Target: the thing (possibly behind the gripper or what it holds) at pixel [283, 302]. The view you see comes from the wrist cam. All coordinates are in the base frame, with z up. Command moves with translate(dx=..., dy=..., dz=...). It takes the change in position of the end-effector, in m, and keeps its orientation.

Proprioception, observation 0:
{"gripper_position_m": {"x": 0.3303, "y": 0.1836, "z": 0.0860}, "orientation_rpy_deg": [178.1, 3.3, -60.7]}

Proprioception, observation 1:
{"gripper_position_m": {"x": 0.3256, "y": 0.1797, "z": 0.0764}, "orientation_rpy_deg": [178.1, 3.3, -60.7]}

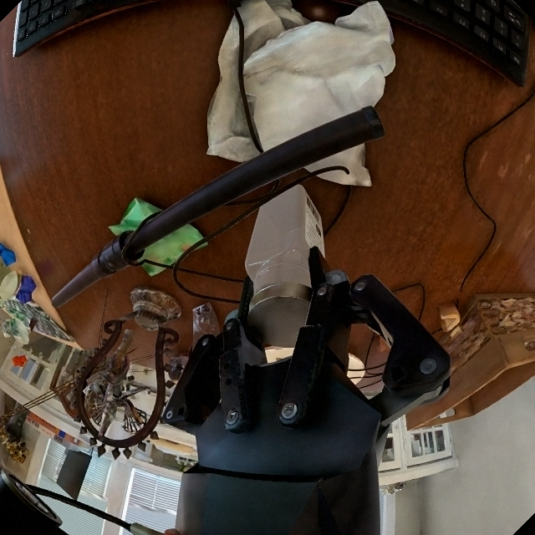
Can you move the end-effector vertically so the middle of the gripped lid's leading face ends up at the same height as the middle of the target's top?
translate(dx=0.0000, dy=0.0000, dz=-0.0039)
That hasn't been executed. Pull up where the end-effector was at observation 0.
{"x": 0.3303, "y": 0.1836, "z": 0.0860}
